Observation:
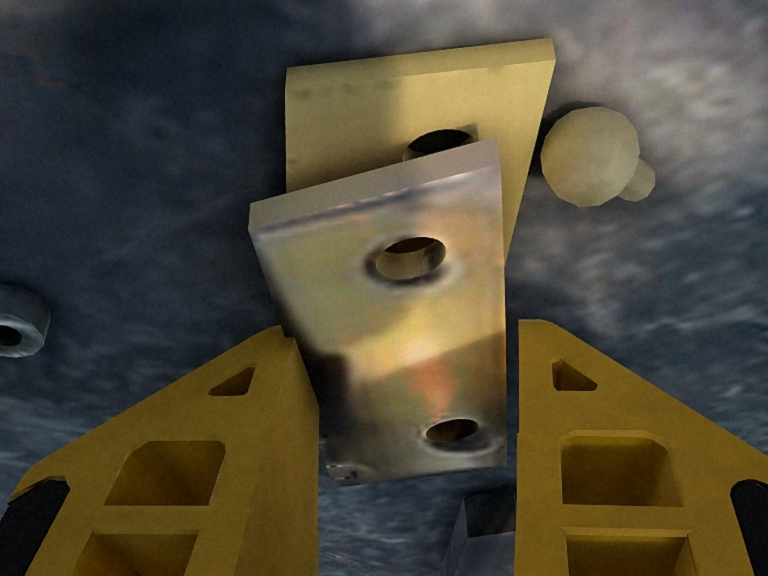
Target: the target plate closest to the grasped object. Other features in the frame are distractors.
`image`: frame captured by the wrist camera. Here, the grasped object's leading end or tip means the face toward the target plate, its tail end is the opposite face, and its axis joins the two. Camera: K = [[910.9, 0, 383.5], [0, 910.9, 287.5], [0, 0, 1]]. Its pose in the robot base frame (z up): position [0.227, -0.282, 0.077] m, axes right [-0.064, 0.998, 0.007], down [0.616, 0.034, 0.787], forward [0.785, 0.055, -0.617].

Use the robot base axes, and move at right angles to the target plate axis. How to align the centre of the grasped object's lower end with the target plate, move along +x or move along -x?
-x

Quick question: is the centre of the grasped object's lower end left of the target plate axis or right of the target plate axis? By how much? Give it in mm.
0.5 mm right

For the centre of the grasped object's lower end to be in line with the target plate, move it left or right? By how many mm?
0.5 mm left

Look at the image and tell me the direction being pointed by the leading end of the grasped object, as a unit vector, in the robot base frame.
[-0.02, 0.00, -1.00]

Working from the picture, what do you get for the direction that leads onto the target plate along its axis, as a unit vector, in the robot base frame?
[0.00, 0.00, -1.00]

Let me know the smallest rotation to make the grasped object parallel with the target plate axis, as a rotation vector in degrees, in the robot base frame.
[0, -1, 0]

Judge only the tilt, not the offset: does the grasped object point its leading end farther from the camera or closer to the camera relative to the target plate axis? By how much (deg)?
1° closer

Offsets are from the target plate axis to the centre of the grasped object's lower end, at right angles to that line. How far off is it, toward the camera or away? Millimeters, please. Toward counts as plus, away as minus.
-7.2 mm

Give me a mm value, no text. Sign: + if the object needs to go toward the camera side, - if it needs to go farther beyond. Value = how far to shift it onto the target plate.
7.2

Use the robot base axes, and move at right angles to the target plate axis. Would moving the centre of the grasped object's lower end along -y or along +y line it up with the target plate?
-y

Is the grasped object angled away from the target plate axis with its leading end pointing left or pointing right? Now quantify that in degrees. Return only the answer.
0°
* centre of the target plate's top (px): (392, 280)
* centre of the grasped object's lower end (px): (397, 341)
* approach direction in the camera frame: [-0.01, -0.79, 0.62]
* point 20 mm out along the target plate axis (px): (394, 419)
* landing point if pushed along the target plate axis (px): (396, 314)
